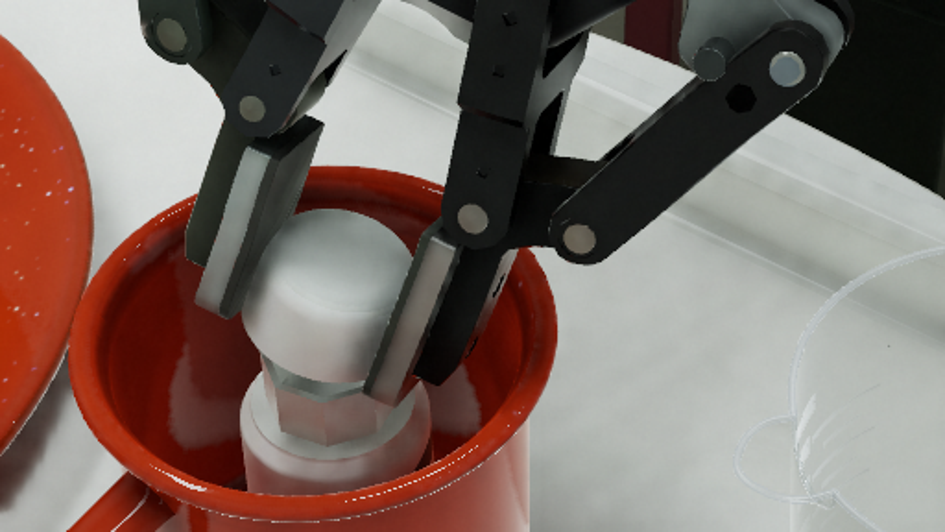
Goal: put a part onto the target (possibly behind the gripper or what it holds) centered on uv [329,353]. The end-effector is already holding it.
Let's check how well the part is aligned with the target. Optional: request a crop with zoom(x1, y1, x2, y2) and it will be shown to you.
zoom(220, 200, 490, 470)
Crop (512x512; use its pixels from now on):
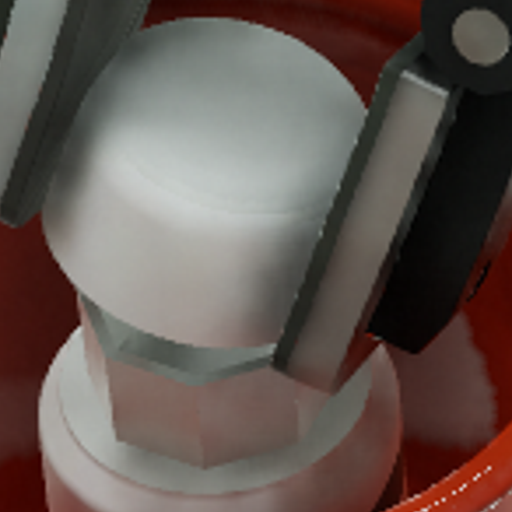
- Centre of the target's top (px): (208, 291)
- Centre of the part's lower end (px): (201, 227)
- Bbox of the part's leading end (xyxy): [40, 111, 359, 347]
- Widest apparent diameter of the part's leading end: 325 px
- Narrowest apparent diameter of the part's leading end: 228 px
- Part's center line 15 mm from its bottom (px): (232, 121)
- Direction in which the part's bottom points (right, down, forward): [-0.24, 0.70, 0.68]
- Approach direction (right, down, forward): [0.03, 0.72, 0.69]
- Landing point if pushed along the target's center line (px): (209, 302)
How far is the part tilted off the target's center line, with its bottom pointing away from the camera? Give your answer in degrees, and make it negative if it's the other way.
+2
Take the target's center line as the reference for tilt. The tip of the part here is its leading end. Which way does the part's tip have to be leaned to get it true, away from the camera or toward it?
Toward
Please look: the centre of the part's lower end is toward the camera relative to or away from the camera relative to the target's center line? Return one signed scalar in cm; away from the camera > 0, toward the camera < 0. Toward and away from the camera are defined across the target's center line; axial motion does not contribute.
-0.16
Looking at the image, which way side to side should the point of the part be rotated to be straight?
Right
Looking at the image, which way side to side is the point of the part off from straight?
Left
